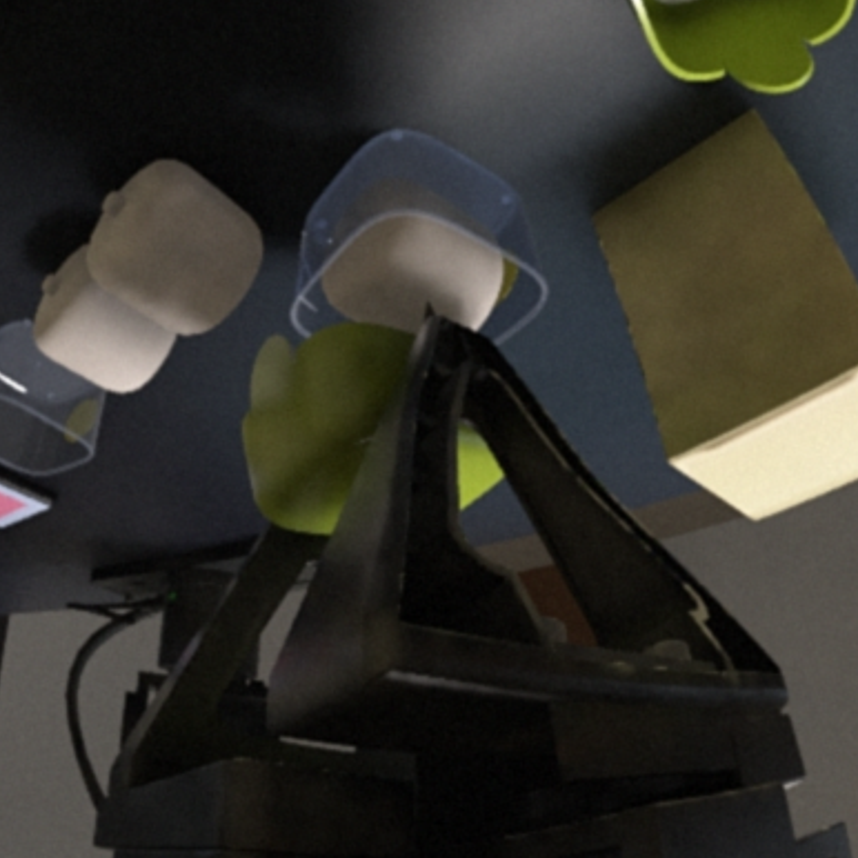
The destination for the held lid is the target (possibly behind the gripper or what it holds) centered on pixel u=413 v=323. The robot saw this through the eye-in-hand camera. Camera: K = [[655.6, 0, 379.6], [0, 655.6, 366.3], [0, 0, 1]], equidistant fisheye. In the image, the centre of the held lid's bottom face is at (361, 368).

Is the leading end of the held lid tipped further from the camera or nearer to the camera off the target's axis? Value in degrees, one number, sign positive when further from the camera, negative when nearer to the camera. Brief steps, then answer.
Leading end at (361, 368)
10 mm back along its center line: (371, 407)
If it were straight, that would be at (361, 409)
The difference has a component of 1.3 px nearer to the camera
At about 2.58 px/mm, that's 1.3 / 2.58 = 0.5 mm
Its tail end leans asin(0.5 / 10) = 3° that way, so its leading end points further from the camera
Answer: +3

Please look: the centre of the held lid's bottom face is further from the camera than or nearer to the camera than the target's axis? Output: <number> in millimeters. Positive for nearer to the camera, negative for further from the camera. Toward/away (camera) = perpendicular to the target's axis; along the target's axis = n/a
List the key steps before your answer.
Leading end at (361, 368), target at (413, 323)
Gap along the axis ≈ 7.4 mm
Pushed straight on, it lands at (362, 340)
Its miss has a component of 16.1 px further from the camera
Scale that way ≈ 2.88 px/mm
Offset = 16.1 / 2.88 = 5.6 mm
Answer: -5.6

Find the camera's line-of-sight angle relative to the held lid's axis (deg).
53 deg

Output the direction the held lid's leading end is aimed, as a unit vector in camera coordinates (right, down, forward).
[-0.20, -0.77, 0.60]

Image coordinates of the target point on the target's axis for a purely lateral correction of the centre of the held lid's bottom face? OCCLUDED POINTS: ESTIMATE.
(415, 352)
